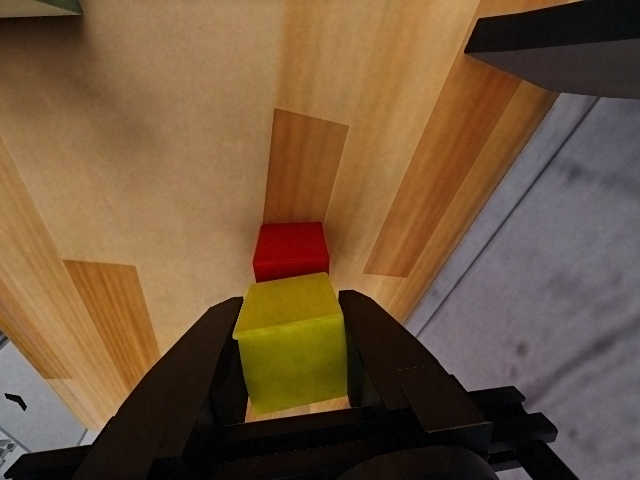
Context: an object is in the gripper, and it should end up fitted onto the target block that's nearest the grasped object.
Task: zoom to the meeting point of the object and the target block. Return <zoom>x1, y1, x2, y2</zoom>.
<zoom>200, 220, 400, 420</zoom>
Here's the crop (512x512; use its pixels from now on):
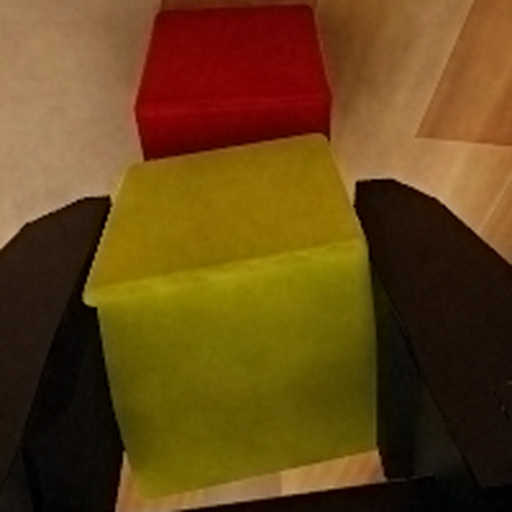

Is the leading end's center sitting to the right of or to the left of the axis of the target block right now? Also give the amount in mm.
0 mm

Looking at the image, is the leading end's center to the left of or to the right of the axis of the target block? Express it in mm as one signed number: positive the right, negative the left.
0

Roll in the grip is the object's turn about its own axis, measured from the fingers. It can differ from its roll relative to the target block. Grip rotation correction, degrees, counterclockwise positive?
-6°

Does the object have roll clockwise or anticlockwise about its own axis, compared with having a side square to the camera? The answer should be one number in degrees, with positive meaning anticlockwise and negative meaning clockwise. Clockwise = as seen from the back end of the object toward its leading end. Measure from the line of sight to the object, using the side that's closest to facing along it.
6

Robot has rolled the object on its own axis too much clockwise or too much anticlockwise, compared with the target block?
anticlockwise

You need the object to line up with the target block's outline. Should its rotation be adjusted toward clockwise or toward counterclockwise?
It should be adjusted toward clockwise.

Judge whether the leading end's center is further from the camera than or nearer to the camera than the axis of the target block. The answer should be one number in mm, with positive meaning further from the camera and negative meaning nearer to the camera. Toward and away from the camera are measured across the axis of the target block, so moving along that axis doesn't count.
4

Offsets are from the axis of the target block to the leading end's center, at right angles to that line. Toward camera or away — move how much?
4 mm toward the camera.

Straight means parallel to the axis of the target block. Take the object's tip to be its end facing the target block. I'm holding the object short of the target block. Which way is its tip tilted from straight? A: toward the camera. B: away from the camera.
B

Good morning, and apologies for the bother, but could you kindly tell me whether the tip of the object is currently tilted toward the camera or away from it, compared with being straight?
Away

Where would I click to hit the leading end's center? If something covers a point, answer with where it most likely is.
(240, 229)

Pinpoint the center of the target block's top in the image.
(239, 173)

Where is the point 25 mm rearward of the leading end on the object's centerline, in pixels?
(247, 351)

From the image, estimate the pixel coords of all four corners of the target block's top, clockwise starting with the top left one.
(131, 110), (333, 97), (327, 224), (158, 238)

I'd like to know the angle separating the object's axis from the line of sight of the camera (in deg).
33°

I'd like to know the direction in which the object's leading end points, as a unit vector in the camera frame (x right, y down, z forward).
[-0.13, -0.28, 0.95]

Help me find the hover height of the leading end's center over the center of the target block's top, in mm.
8 mm

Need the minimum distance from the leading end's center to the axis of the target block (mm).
4 mm
